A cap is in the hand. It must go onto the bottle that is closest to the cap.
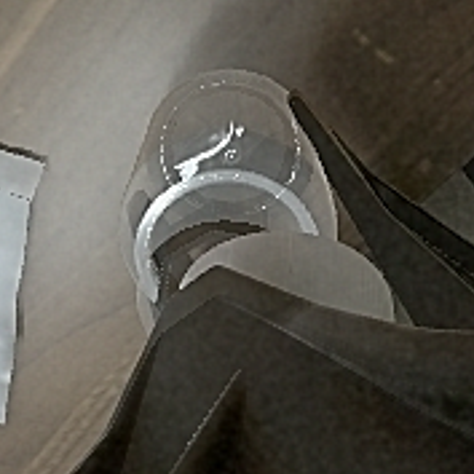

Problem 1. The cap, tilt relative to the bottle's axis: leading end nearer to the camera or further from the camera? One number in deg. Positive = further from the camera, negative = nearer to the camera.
-14
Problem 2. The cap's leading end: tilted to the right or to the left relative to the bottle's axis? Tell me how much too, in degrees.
5° right
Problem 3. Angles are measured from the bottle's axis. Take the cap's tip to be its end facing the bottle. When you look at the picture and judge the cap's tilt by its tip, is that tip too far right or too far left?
The tip is too far right.
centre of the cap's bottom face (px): x=284, y=312
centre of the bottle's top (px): x=226, y=294
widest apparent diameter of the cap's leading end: 216 px
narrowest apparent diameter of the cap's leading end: 150 px
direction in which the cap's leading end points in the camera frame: [0.06, -0.70, 0.71]
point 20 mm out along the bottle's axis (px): x=224, y=359
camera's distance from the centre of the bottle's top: 12.9 cm
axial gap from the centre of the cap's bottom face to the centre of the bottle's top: 7.1 mm
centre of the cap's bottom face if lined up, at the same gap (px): x=225, y=315
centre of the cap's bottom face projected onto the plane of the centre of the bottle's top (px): x=281, y=292
